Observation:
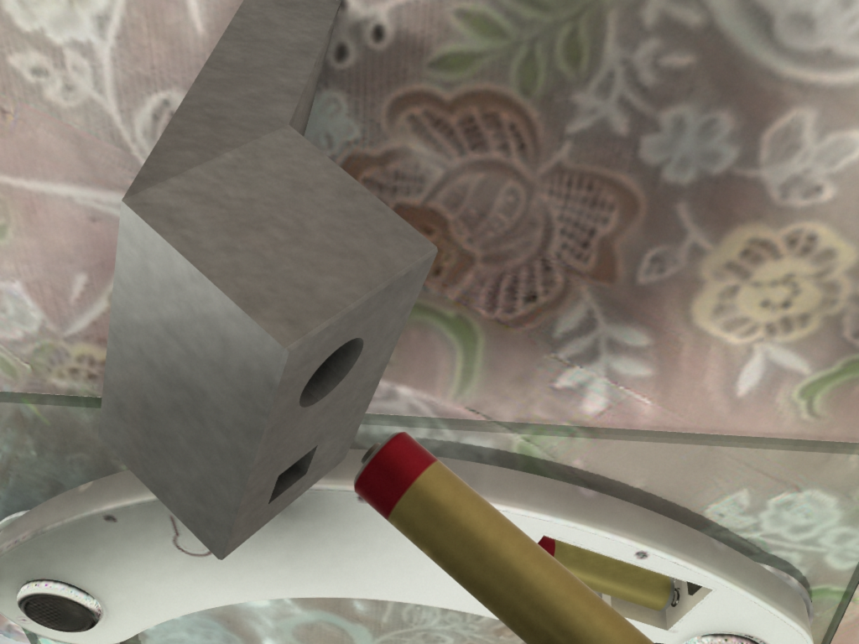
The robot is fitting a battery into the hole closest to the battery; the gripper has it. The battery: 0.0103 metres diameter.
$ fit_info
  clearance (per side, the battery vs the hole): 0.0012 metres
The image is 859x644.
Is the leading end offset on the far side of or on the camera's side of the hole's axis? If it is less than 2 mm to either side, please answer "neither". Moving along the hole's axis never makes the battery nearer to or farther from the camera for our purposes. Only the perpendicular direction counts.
Camera's side
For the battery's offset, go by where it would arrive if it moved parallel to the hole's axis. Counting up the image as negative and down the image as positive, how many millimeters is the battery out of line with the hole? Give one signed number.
+4.5 mm
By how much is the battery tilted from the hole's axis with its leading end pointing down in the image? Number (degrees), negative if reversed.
2
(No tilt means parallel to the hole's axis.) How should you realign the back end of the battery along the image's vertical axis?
Tilt it down
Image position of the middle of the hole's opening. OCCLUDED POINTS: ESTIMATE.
[332, 372]
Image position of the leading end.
[369, 452]
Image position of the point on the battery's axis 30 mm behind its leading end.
[547, 606]
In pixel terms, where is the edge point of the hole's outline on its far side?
[340, 381]
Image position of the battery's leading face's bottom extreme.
[346, 479]
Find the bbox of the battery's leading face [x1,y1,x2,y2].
[345, 424, 393, 480]
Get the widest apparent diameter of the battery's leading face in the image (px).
72 px
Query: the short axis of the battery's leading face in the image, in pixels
14 px
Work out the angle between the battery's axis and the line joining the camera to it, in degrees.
79°
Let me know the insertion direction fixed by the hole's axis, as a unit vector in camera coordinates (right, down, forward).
[-0.74, -0.63, 0.25]
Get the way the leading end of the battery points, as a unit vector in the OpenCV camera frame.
[-0.76, -0.61, 0.24]
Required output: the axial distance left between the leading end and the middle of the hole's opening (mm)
12.4 mm
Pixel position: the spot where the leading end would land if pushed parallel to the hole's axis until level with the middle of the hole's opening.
[303, 391]
